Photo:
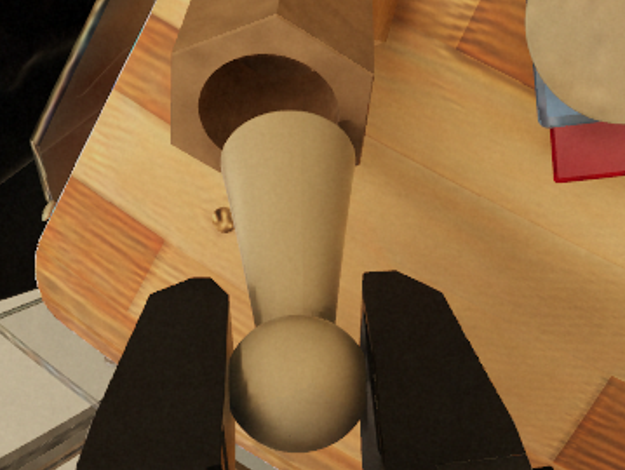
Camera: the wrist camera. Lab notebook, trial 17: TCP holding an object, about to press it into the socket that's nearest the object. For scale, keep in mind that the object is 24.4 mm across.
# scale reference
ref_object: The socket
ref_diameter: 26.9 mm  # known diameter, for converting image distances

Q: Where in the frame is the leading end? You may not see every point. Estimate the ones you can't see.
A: [288, 161]
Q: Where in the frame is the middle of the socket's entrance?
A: [268, 113]
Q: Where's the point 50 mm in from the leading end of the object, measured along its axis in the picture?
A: [297, 389]
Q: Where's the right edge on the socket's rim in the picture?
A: [338, 122]
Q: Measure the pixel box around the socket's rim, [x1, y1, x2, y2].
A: [198, 54, 338, 167]
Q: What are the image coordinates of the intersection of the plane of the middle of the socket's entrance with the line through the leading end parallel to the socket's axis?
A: [292, 127]
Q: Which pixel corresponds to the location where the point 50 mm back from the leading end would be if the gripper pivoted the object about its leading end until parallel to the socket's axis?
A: [260, 383]
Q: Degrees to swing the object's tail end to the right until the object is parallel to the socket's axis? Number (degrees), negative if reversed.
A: -6
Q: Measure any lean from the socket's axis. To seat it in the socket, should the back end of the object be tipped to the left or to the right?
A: left
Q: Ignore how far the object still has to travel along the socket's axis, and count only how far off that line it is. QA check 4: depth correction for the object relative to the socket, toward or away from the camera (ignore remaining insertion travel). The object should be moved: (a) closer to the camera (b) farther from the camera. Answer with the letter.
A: a
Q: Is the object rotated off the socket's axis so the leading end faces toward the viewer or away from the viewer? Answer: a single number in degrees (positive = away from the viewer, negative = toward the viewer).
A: -1
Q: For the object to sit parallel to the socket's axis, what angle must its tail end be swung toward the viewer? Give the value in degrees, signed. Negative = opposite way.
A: 1
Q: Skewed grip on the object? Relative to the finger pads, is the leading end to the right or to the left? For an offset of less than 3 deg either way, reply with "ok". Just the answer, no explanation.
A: ok
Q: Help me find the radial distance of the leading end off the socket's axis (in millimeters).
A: 5.6 mm
